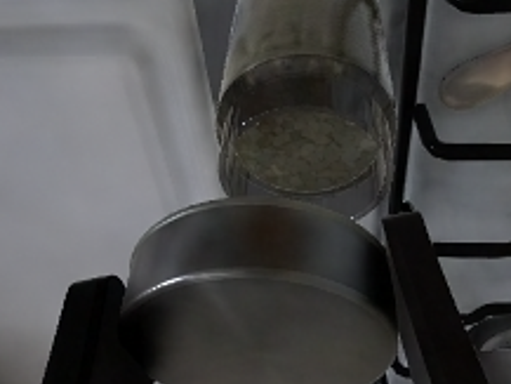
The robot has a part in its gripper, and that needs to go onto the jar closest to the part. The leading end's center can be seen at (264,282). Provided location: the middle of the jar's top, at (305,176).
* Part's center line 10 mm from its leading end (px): (260,333)
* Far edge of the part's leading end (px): (264,344)
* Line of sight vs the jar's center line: 44°
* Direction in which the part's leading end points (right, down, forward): [0.02, -0.76, 0.65]
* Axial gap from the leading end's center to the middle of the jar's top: 32 mm
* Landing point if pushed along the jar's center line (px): (273,158)
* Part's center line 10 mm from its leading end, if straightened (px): (260,332)
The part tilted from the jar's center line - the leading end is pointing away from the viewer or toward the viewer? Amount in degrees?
1° toward
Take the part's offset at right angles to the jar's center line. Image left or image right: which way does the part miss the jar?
Image left
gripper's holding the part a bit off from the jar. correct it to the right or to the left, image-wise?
to the right
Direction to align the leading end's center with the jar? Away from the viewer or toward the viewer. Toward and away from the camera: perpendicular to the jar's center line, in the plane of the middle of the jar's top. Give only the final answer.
Away
